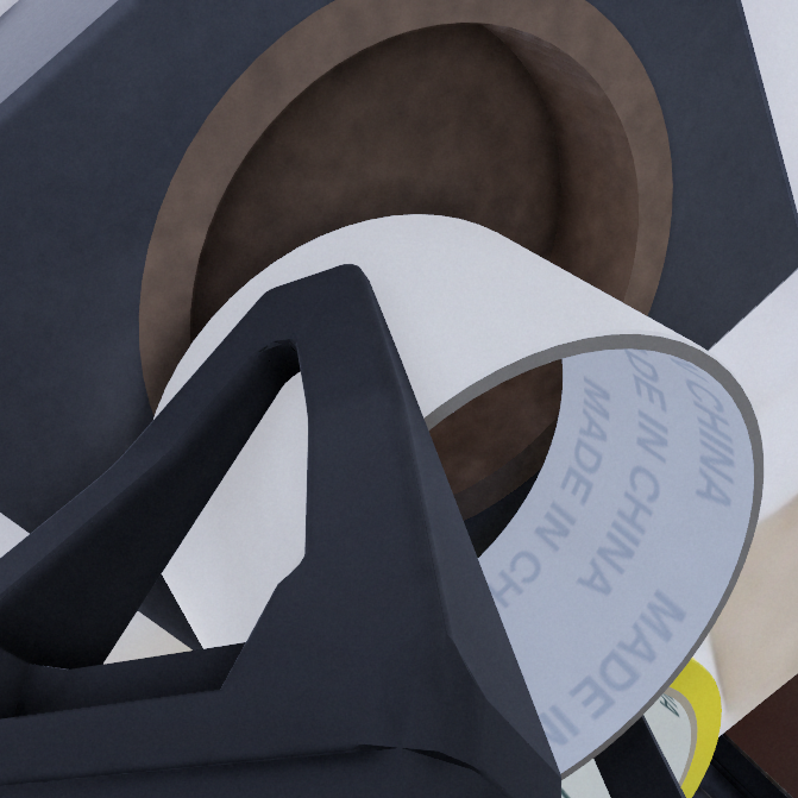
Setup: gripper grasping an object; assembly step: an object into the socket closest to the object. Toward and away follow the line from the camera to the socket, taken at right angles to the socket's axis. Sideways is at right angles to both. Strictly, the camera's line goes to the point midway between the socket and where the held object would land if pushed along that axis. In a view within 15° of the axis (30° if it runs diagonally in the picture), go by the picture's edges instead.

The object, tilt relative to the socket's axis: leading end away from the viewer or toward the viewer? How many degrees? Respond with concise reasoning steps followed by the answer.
If it were straight, the object would be seen about 43° from end-on
It's seen about 42° from end-on
Its tail end leans 43 - 42 = 1° toward the viewer, so its leading end points away from the viewer
Final answer: 1 degree away

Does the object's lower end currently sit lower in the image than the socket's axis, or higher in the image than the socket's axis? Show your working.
Leading end at (377, 451), socket at (435, 298)
Gap along the axis ≈ 3.0 mm
Pushed straight in, it lands at (368, 442)
Its miss has a component of 152.9 px toward the bottom of the picture
Scale that way ≈ 6.09 px/mm
Offset = 152.9 / 6.09 = 25.1 mm
Final answer: Lower

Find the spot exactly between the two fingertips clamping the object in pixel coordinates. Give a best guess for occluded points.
(448, 462)

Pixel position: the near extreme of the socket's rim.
(265, 128)

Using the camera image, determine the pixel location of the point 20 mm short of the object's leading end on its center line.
(439, 513)

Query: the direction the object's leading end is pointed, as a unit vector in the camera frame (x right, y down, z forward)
[-0.47, -0.48, 0.74]

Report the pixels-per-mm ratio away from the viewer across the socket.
4.8

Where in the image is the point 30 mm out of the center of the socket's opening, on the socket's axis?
(547, 378)

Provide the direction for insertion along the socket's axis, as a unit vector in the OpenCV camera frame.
[-0.47, -0.49, 0.73]

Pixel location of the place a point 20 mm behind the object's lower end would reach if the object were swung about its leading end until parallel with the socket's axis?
(439, 514)

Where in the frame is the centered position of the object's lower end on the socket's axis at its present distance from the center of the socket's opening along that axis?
(445, 305)
